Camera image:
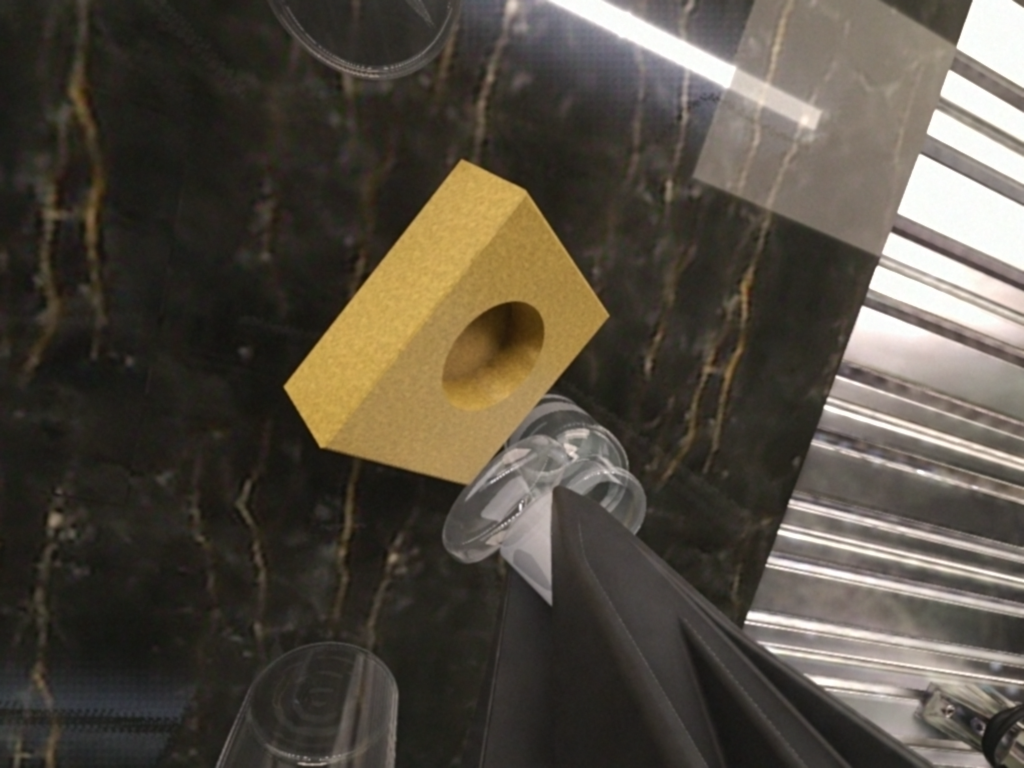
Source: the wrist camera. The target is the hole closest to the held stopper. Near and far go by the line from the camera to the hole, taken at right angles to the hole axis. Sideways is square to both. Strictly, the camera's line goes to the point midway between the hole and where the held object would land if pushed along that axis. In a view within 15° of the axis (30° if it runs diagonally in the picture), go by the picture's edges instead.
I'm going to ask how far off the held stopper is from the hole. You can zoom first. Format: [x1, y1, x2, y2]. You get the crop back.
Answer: [120, 120, 590, 590]
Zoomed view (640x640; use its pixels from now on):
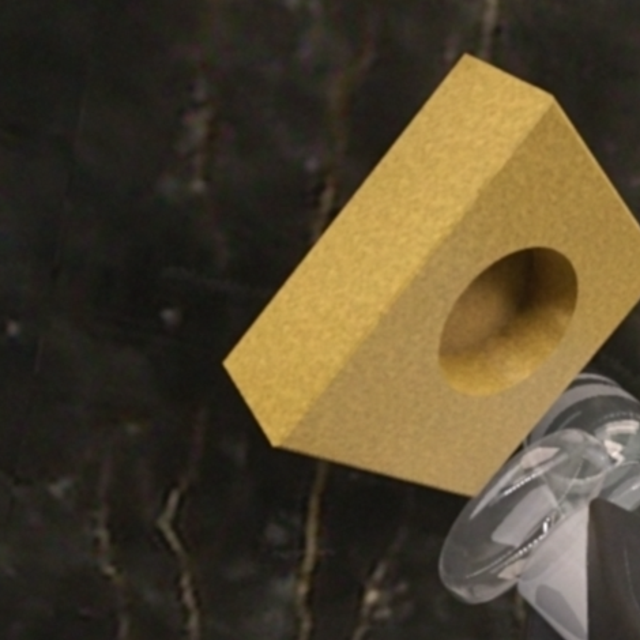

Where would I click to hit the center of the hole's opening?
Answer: [512, 325]

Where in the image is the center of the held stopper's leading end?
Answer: [517, 504]

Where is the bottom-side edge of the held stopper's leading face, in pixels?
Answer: [447, 582]

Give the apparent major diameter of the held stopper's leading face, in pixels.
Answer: 209 px

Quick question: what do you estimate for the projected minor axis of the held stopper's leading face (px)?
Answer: 74 px

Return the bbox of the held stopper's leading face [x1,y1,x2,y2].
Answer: [434, 424, 589, 582]

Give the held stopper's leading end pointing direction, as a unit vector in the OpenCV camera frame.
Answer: [-0.67, -0.56, 0.48]

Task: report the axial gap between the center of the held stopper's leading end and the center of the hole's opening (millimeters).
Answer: 36.5 mm

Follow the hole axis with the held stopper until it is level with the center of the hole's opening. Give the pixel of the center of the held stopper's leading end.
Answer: [417, 391]

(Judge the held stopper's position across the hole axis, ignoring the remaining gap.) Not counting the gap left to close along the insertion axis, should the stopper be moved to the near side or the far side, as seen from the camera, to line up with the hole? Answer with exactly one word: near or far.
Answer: far

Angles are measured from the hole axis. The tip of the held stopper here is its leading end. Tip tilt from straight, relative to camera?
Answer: 6° toward the camera.

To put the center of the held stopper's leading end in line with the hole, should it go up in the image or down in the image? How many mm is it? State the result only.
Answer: Up, 25.6 mm

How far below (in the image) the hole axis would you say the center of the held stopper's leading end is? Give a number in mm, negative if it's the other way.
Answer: 25.6
